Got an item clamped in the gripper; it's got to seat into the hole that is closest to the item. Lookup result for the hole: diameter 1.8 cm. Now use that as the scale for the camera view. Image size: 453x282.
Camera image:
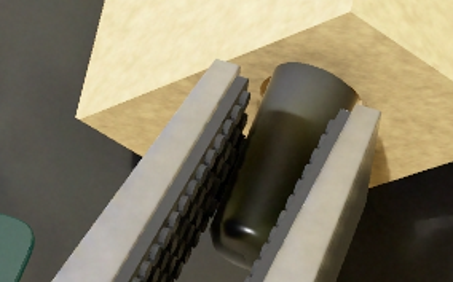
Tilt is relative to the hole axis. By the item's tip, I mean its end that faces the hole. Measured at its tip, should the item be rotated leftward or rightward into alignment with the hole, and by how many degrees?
Leftward, 10.9°

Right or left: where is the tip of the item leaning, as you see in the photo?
right

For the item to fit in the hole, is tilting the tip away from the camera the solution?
Yes

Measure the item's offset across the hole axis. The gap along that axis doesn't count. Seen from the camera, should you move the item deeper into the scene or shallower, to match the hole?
Deeper

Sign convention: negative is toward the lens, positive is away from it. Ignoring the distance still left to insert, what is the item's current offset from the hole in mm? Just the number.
-7.5

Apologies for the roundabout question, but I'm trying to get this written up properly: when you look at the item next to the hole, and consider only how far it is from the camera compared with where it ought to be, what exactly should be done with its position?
Move it farther from the camera
